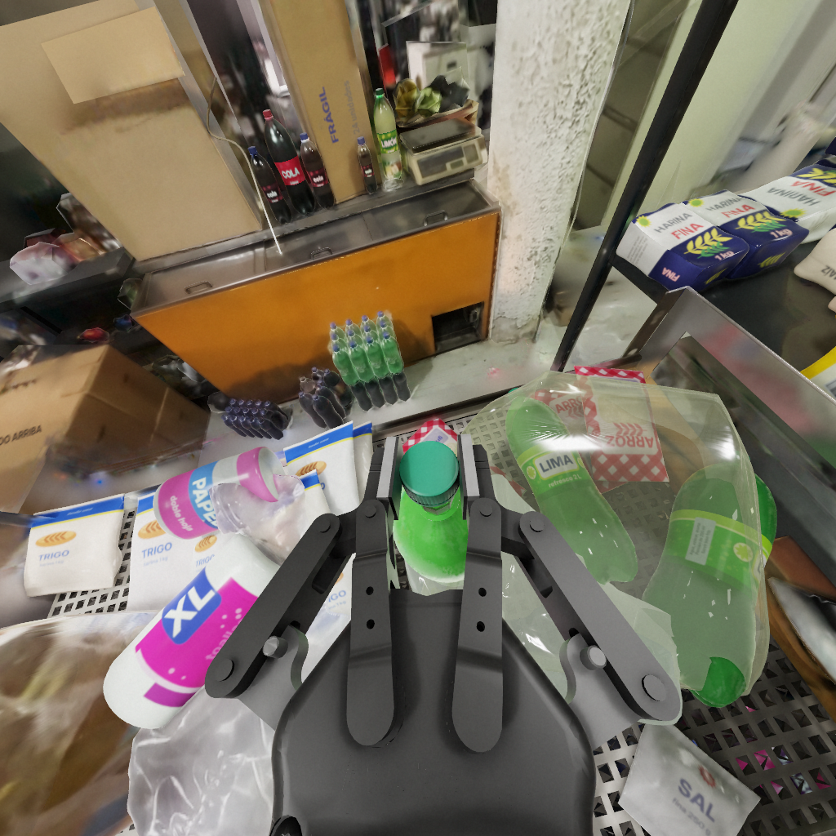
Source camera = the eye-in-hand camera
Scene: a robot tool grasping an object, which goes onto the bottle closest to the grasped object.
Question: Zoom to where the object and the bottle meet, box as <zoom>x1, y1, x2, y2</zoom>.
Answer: <zoom>390, 420, 540, 570</zoom>
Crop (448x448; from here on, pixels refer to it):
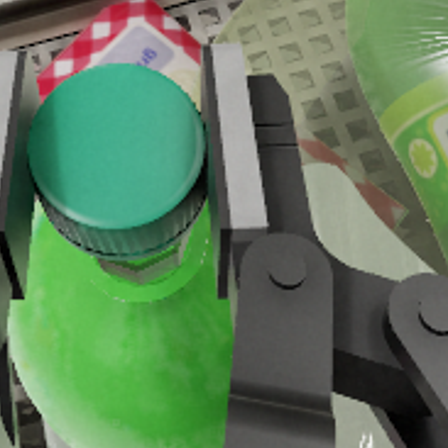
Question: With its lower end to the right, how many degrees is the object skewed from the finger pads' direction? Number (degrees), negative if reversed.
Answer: 2
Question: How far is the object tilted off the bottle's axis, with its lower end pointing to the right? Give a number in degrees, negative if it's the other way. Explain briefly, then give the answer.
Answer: Lower end at [123, 174]
10 mm back along its center line: [118, 154]
If it were straight, that would be at [117, 154]
The difference has a component of 0.9 px to the right
At about 5.8 px/mm, that's 0.9 / 5.8 = 0.2 mm
Its top leans asin(0.2 / 10) = 1° that way, so its lower end points to the left
=> -1
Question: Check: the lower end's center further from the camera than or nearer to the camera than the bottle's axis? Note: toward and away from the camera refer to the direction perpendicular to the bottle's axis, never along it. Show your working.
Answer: Lower end at [123, 174], bottle at [134, 214]
Gap along the axis ≈ 45.8 mm
Pushed straight on, it lands at [142, 243]
Its miss has a component of 30.1 px nearer to the camera
Scale that way ≈ 4.31 px/mm
Offset = 30.1 / 4.31 = 7.0 mm
=> nearer
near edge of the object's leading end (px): [146, 258]
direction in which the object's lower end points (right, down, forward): [0.12, 0.53, 0.84]
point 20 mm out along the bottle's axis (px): [126, 185]
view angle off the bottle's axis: 18°
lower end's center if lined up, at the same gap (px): [113, 140]
